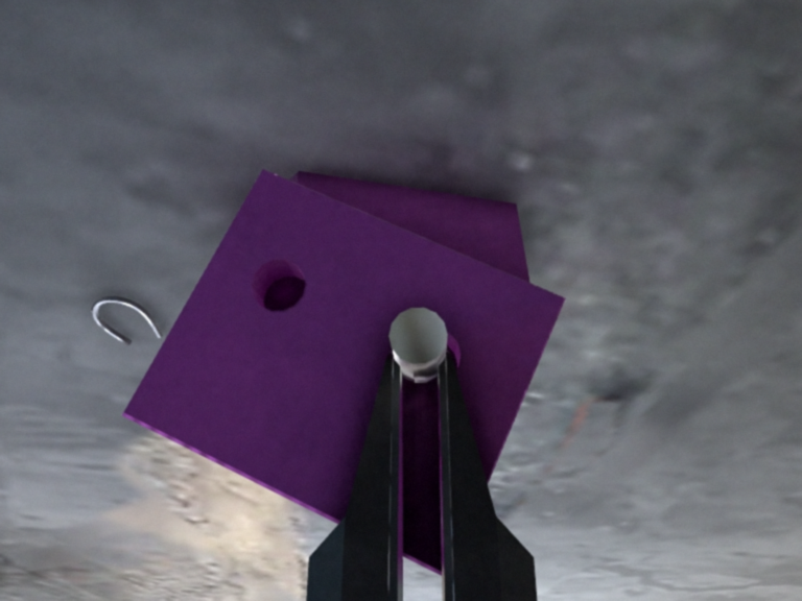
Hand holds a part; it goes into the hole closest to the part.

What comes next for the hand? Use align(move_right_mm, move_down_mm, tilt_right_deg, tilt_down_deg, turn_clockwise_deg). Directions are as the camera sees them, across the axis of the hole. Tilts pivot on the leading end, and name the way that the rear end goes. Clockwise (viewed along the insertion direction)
align(2.3, -0.9, 1, 0, 0)
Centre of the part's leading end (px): [420, 357]
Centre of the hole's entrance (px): [432, 354]
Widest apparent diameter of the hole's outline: 57 px
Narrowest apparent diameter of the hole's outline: 55 px
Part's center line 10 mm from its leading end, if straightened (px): [420, 346]
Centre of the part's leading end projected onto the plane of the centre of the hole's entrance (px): [420, 359]
